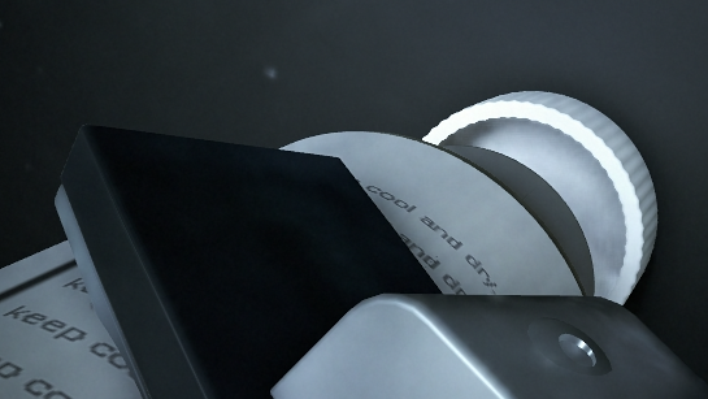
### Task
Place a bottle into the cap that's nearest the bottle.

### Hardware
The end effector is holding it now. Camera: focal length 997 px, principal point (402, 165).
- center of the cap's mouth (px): (512, 229)
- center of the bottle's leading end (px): (467, 270)
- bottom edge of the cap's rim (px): (509, 338)
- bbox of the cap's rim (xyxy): [407, 117, 626, 338]
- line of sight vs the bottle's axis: 29.8 deg
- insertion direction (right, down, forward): [0.39, -0.18, 0.90]
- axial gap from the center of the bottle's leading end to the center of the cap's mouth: 20 mm
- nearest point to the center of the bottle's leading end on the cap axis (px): (467, 265)
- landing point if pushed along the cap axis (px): (511, 233)
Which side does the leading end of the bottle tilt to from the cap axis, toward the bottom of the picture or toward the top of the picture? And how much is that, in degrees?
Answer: up, 3.8 deg
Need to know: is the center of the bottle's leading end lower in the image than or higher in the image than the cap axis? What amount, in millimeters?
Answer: lower, 1 mm
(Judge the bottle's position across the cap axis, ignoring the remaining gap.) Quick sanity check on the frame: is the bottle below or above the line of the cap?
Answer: Below
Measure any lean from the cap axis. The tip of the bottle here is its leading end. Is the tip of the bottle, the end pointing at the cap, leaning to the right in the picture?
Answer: Yes
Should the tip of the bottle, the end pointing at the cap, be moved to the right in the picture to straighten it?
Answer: No
